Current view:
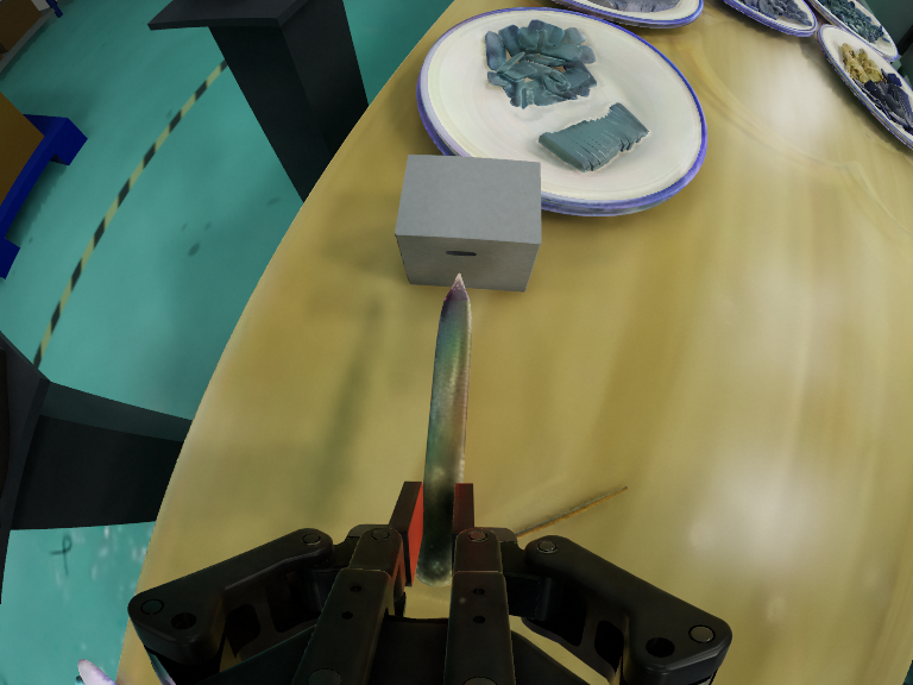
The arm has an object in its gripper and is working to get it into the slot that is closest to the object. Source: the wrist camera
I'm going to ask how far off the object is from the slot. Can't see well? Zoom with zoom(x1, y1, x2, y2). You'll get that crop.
zoom(380, 240, 570, 430)
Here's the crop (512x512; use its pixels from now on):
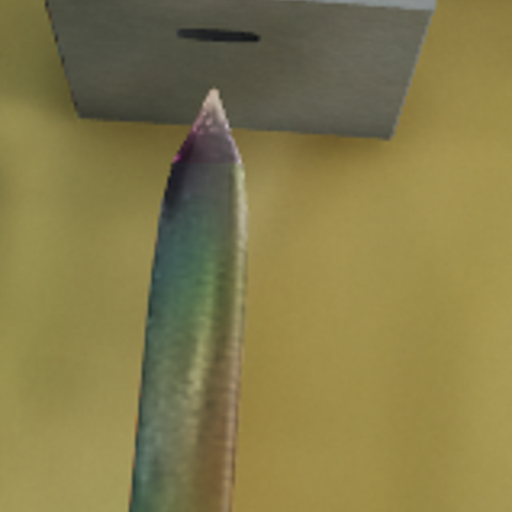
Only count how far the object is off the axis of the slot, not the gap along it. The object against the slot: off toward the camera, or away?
toward the camera
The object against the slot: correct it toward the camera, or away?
away
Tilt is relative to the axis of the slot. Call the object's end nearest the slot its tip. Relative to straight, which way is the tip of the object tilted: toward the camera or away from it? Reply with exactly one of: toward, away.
away
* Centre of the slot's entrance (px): (217, 35)
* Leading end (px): (213, 89)
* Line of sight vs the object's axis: 56.6 deg
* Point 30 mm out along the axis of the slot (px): (204, 191)
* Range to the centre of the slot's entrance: 21.7 cm
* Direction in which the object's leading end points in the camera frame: [0.07, -0.91, 0.41]
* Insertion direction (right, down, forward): [0.08, -0.96, 0.27]
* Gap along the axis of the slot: 13.1 mm
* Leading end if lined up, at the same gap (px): (212, 101)
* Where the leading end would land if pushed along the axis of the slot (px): (219, 22)
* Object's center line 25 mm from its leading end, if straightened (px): (202, 226)
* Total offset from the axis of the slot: 5.3 mm
